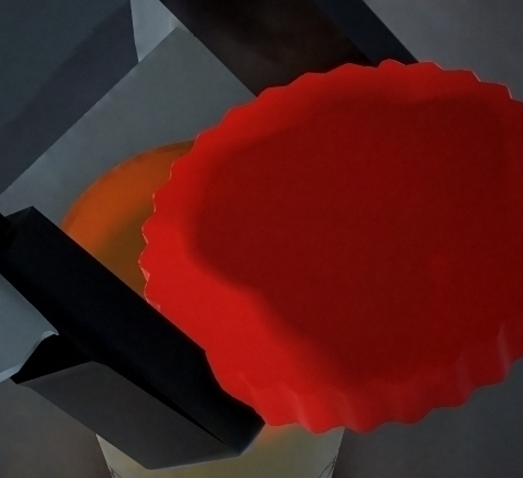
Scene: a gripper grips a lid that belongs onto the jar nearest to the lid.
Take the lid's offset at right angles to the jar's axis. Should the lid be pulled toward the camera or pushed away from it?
pushed

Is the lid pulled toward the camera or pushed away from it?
pulled

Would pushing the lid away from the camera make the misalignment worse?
No

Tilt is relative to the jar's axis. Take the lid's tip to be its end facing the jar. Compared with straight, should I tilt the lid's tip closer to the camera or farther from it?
Farther from the camera.

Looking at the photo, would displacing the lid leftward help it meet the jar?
Yes

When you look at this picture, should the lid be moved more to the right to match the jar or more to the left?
left

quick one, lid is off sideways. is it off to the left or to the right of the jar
to the right

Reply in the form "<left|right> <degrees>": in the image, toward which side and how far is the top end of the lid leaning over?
left 14

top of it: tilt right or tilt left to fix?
right

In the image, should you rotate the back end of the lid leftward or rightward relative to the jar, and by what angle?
Rightward, 14°
